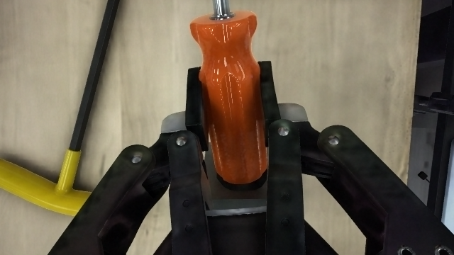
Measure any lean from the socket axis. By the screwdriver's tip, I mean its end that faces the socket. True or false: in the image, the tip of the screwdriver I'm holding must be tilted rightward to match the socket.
False
